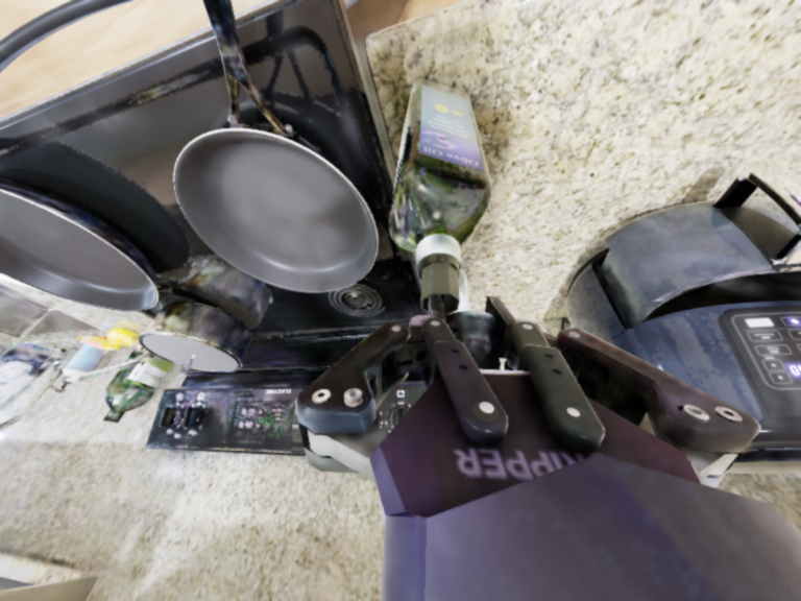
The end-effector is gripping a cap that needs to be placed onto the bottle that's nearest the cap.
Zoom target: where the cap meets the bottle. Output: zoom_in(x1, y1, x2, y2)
zoom_in(400, 240, 550, 390)
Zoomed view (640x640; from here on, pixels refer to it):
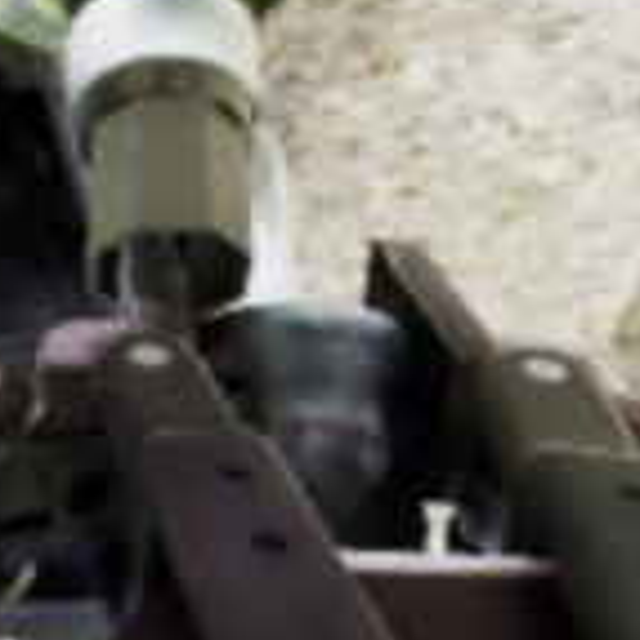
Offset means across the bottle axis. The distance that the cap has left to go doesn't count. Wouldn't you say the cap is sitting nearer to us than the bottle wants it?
Yes
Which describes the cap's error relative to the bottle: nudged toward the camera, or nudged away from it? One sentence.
It's nudged toward the camera.
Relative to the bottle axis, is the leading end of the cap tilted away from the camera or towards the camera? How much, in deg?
Towards, 12°
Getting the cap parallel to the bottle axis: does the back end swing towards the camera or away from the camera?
Towards
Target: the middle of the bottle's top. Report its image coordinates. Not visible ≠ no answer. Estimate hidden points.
x=167, y=276
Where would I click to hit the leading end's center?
x=286, y=345
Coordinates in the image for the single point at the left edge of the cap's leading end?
x=170, y=349
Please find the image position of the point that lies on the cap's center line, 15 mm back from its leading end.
x=293, y=453
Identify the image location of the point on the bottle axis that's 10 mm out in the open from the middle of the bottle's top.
x=168, y=332
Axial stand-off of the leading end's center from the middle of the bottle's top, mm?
14.8 mm
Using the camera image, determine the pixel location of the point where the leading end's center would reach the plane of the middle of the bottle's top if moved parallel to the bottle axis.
x=277, y=259
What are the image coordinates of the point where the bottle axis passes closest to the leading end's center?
x=169, y=361
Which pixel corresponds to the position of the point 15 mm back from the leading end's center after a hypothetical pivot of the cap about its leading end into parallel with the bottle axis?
x=295, y=444
